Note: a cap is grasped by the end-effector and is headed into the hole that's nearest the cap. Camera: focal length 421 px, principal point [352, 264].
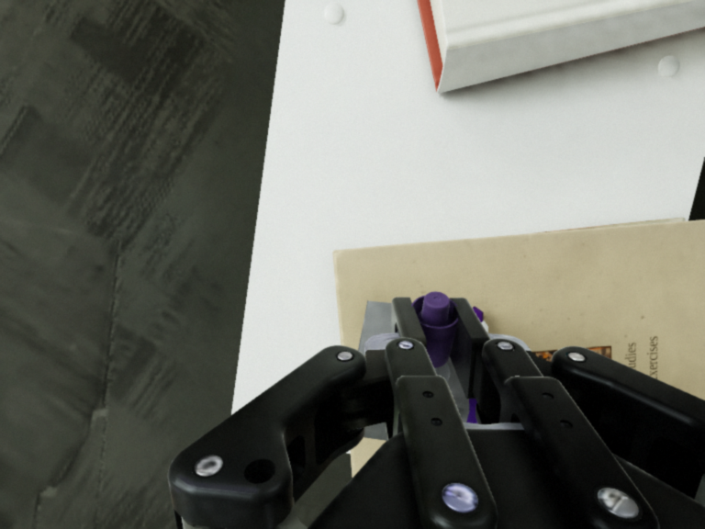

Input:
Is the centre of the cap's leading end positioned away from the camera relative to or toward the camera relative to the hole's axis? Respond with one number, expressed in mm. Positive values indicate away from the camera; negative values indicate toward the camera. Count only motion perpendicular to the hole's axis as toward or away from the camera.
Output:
0.3

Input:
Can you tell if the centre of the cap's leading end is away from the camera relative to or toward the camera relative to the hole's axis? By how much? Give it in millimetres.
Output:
away, 0.3 mm

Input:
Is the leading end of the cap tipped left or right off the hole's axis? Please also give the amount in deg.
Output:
0 deg

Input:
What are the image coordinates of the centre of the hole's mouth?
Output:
[426, 369]

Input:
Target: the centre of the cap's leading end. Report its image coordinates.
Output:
[429, 352]

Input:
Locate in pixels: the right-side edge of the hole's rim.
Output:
[450, 374]

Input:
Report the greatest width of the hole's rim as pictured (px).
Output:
48 px

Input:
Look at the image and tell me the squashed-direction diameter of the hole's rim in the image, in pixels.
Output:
38 px

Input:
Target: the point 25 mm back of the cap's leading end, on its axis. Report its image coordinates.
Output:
[436, 307]

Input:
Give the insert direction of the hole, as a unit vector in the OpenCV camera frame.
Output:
[0.03, 0.77, 0.64]

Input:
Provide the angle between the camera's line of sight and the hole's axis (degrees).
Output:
37 deg

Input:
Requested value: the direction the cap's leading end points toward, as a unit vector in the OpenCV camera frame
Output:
[0.01, 0.80, 0.60]

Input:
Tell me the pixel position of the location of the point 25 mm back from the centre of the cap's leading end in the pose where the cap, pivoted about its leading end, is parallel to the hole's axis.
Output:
[435, 309]
